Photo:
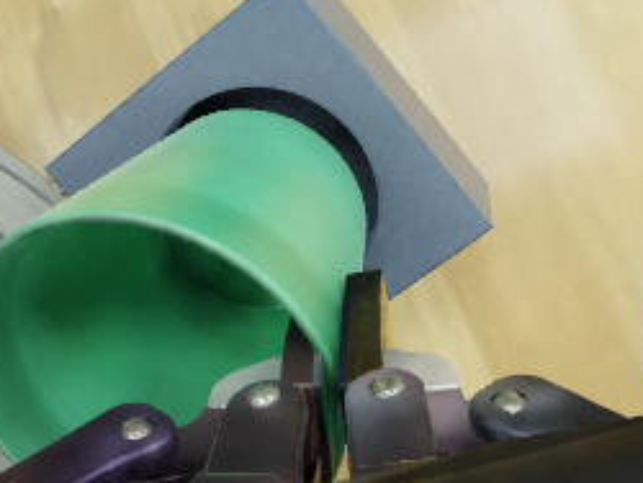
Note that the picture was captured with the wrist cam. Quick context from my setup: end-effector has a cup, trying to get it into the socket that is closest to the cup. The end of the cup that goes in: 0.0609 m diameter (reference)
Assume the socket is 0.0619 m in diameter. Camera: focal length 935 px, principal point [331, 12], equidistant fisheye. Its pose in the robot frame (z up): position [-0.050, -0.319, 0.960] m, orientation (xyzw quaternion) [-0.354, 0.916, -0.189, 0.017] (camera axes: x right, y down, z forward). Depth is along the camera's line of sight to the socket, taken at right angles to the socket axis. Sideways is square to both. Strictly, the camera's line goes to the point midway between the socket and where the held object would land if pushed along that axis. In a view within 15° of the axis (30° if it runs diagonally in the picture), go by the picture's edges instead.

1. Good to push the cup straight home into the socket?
Not yet. Swing the cup's rear end 5.4° towards the camera, pivoting on its leading end. Then push it straight in.

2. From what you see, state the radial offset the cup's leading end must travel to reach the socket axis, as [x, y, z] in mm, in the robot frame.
[0.5, -0.2, 0.2]

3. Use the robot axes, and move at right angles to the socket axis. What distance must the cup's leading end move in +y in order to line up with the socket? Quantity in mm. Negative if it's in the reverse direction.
-0.2

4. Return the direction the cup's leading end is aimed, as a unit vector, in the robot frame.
[0.16, -0.57, -0.80]

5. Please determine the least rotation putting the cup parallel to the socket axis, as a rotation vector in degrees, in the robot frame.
[5, 1, 0]
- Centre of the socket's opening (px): [260, 201]
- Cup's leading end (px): [255, 213]
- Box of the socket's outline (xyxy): [148, 87, 377, 308]
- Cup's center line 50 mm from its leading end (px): [195, 309]
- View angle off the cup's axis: 28.3°
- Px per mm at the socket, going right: 3.8
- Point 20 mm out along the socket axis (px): [244, 228]
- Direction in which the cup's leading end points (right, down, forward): [0.17, -0.20, 0.96]
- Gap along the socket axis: 7.8 mm
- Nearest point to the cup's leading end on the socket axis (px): [254, 211]
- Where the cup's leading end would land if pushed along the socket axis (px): [261, 203]
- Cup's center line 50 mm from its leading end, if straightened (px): [206, 294]
